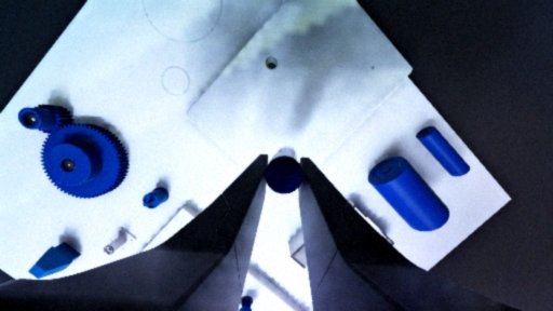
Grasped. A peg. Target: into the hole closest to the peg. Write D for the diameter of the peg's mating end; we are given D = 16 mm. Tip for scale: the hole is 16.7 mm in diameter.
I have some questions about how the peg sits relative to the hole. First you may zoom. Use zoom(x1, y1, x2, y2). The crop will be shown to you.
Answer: zoom(210, 130, 320, 240)
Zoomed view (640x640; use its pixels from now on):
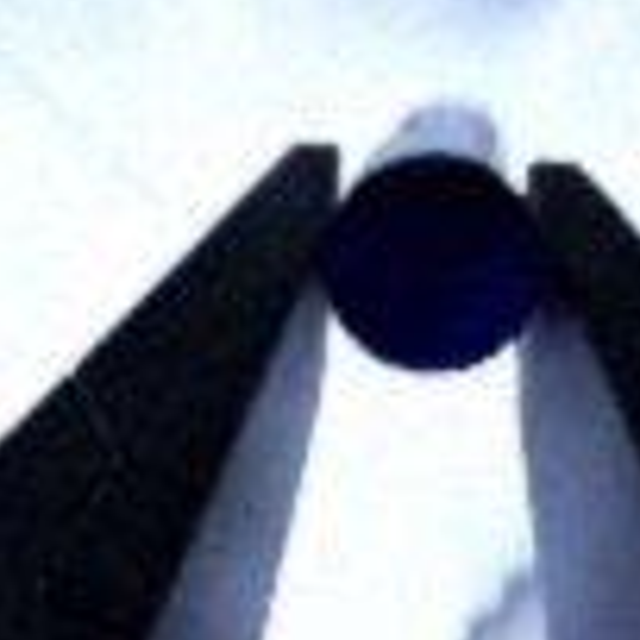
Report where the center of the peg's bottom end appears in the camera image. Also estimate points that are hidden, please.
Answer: [422, 196]
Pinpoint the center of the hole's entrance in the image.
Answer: [449, 156]
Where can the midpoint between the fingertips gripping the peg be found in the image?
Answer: [413, 199]
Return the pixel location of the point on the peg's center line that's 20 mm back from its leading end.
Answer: [424, 216]
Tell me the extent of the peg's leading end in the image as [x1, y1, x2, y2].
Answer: [354, 128, 491, 264]
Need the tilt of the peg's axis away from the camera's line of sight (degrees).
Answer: 5°
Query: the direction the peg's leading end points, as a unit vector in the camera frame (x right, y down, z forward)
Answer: [0.02, -0.05, 1.00]
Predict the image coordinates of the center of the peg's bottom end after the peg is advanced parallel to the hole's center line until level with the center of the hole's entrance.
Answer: [410, 158]
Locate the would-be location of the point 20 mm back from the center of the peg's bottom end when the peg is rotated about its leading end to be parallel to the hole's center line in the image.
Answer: [436, 236]
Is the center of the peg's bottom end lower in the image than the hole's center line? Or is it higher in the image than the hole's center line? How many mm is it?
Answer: 0 mm
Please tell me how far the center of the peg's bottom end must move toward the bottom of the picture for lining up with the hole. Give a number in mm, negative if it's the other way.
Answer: 0
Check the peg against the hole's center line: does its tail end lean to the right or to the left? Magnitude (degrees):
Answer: Left, 3°
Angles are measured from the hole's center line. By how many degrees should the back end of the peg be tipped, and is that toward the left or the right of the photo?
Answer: 3°, toward the right.
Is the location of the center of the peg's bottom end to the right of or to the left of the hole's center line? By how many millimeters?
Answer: Left, 6 mm
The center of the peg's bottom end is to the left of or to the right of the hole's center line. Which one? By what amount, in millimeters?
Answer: Left, 6 mm
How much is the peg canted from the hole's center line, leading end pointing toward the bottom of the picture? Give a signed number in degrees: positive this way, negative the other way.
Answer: 6
